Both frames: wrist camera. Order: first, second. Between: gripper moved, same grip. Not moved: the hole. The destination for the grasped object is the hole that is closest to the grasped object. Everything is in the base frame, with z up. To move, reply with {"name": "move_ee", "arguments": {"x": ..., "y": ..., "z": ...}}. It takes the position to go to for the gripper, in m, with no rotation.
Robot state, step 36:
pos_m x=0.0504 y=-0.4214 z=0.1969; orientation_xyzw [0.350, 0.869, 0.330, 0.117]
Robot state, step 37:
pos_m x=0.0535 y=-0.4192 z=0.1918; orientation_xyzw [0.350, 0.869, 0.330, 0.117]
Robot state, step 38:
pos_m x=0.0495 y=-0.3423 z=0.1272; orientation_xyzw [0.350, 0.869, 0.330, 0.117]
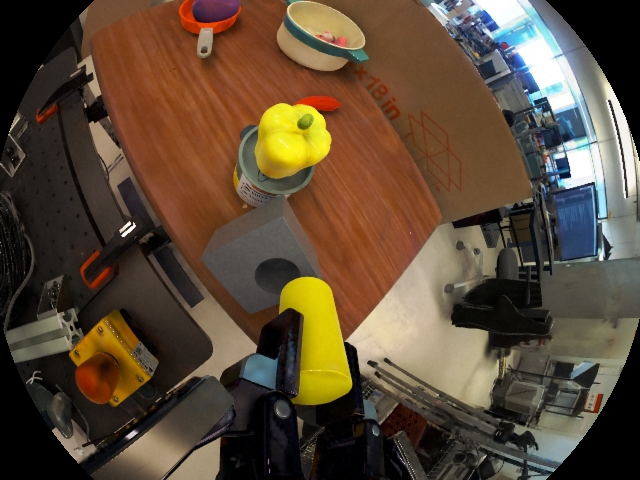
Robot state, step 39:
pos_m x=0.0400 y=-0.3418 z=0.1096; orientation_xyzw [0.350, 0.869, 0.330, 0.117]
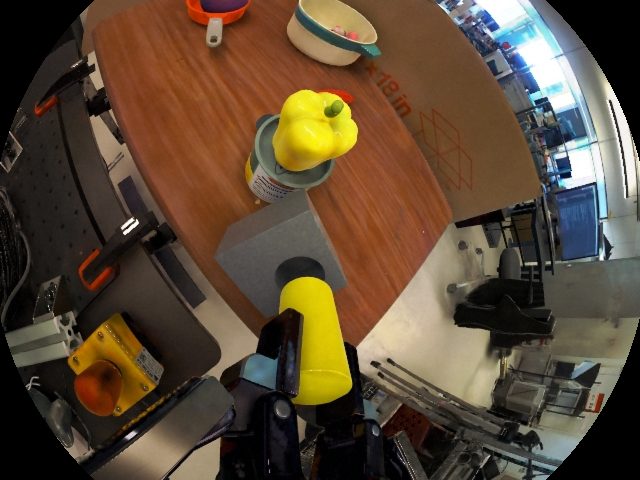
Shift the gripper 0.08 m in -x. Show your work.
Now at x=0.0400 y=-0.3418 z=0.1096
Move by x=-0.0800 y=0.0000 z=0.0000
x: 0.0400 - 0.0800 = -0.0400
y: -0.3418 + 0.0000 = -0.3418
z: 0.1096 + 0.0000 = 0.1096
Final answer: {"name": "move_ee", "arguments": {"x": -0.0400, "y": -0.3418, "z": 0.1096}}

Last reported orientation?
[0.350, 0.869, 0.330, 0.117]

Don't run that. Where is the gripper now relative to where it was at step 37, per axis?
x=-0.0135 y=0.0774 z=-0.0822
